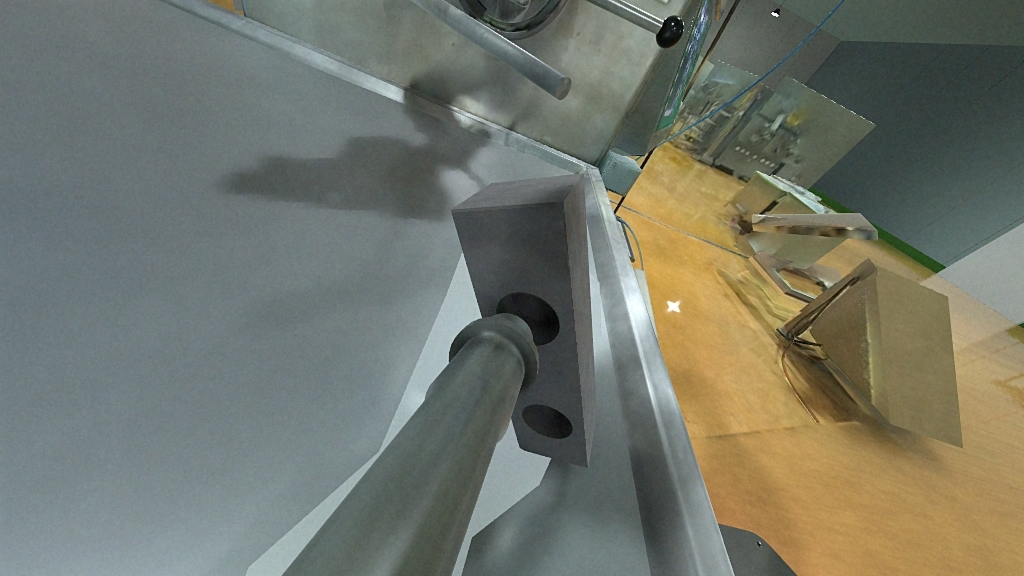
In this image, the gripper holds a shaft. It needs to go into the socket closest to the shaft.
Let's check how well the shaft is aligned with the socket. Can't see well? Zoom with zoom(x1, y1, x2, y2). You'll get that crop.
zoom(310, 166, 720, 576)
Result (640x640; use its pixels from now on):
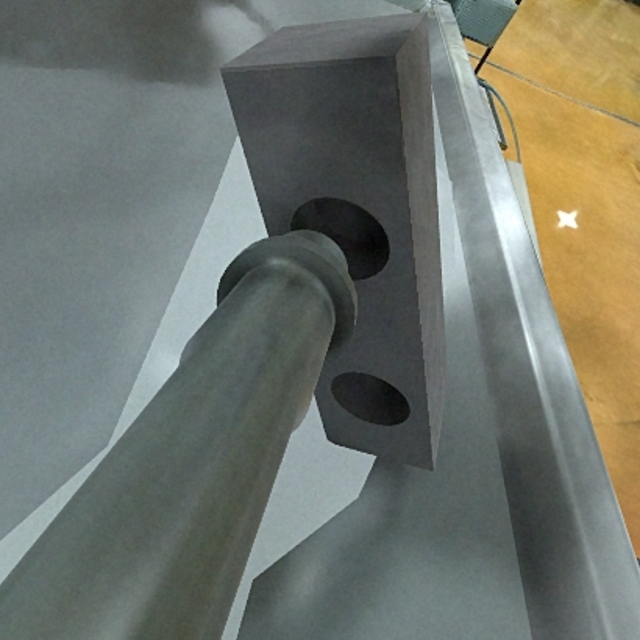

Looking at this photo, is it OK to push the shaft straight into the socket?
Not yet. Swing the shaft's back end 23 deg away from the camera, pivoting on its leading end. Shift the shaft 0.0040 m right and 0.0059 m away from the camera. Then slide it straight in.

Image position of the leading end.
[307, 268]

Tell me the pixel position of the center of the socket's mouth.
[338, 241]

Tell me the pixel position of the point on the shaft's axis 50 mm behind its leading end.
[237, 394]

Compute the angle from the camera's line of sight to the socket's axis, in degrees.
44 deg

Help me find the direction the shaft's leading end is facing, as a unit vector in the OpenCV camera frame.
[0.20, -0.23, 0.95]

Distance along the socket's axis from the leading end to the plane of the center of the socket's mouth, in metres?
0.0203 m

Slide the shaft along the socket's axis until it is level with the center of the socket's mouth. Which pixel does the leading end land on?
[333, 221]

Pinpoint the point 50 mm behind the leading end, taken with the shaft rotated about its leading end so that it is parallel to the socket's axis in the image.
[200, 460]
